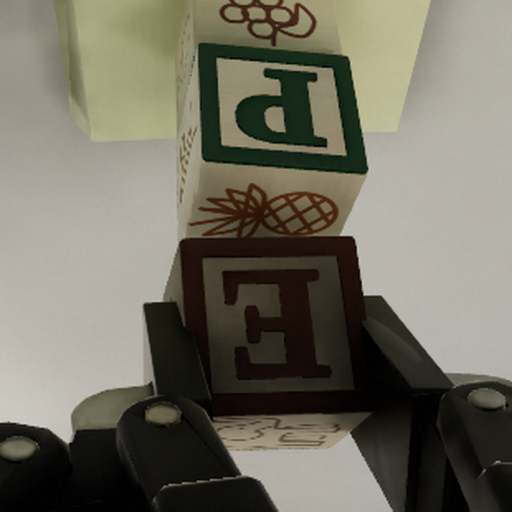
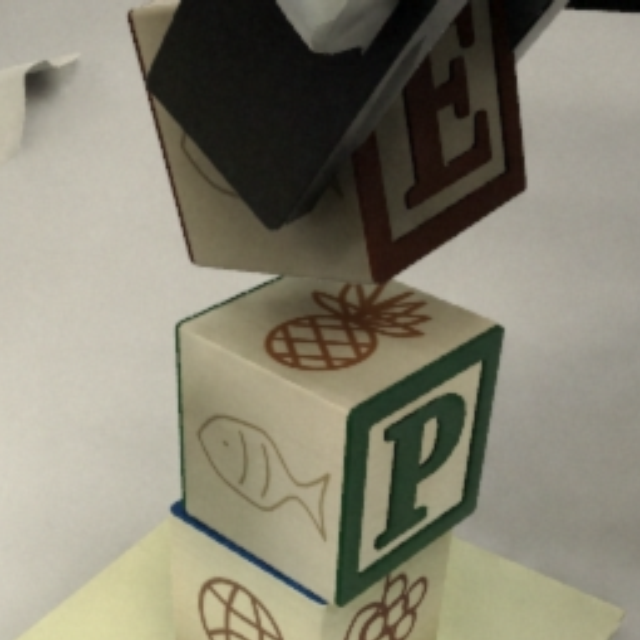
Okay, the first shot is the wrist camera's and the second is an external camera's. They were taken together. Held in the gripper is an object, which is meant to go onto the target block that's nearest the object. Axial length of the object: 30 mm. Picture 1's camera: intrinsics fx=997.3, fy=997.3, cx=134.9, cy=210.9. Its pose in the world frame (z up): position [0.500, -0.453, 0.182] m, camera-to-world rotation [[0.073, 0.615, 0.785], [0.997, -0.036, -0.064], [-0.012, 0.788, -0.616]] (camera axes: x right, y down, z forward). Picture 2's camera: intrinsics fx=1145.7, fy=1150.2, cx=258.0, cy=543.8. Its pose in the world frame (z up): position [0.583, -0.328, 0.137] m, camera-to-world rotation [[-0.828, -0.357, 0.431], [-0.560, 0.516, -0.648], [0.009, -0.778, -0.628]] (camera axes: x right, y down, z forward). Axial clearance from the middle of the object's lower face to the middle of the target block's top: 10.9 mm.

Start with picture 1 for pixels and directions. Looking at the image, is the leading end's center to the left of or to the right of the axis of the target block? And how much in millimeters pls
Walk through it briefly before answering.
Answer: Leading end at x=252, y=267, target block at x=268, y=217
Gap along the axis ≈ 10.9 mm
Pushed straight on, it lands at x=248, y=219
Its miss has a component of 20.0 px to the left
Scale that way ≈ 5.46 px/mm
Offset = 20.0 / 5.46 = 3.7 mm
=> 3.7 mm left
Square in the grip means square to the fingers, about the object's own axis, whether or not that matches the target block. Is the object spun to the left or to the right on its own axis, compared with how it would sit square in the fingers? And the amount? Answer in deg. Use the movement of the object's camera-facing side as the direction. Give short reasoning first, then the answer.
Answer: Across its leading end, its midline runs from x=169, y=269 to x=333, y=266
Square in the fingers, that would run from x=169, y=270 to x=334, y=265
So it's rolled about 2° to the right
=> 2° right
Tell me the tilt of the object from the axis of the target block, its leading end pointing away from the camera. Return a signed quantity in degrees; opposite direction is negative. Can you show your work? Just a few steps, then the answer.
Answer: If it were straight, the object would be seen about 55° from end-on
It's seen about 70° from end-on
Its rear end leans 70 - 55 = 15° further from the camera, so its leading end points nearer to the camera
=> -15
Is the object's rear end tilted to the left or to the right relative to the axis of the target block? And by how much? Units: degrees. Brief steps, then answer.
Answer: Leading end at x=252, y=267
20 mm back along its center line: x=262, y=378
If it were straight, that would be at x=259, y=367
The difference has a component of 2.4 px to the right
At about 6.0 px/mm, that's 2.4 / 6.0 = 0.4 mm
Its rear end leans asin(0.4 / 20) = 1° that way, so its leading end points to the left
=> 1° right
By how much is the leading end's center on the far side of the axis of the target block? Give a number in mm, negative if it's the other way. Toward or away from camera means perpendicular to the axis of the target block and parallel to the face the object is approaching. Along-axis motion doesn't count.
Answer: 0.2
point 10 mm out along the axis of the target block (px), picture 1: x=272, y=261
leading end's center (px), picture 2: x=357, y=229
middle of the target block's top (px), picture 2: x=340, y=323
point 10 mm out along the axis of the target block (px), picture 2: x=344, y=247
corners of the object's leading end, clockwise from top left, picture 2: x=190, y=267, x=340, y=183, x=528, y=190, x=379, y=288
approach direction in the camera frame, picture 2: [-0.01, 0.78, 0.63]
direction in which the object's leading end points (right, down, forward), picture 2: [0.22, 0.82, 0.53]
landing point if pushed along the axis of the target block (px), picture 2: x=352, y=310
